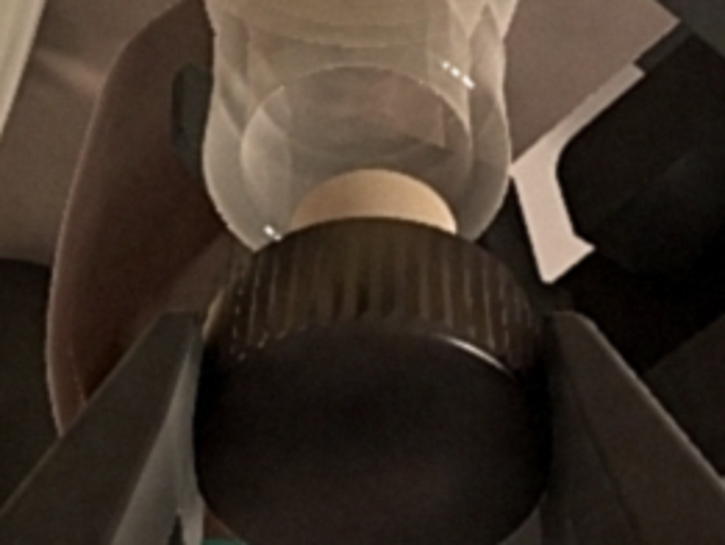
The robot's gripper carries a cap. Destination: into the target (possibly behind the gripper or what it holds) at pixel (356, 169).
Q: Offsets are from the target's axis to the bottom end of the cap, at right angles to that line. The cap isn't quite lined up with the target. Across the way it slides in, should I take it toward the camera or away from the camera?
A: toward

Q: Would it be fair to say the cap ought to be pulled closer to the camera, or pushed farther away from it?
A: pulled

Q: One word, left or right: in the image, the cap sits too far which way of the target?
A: right
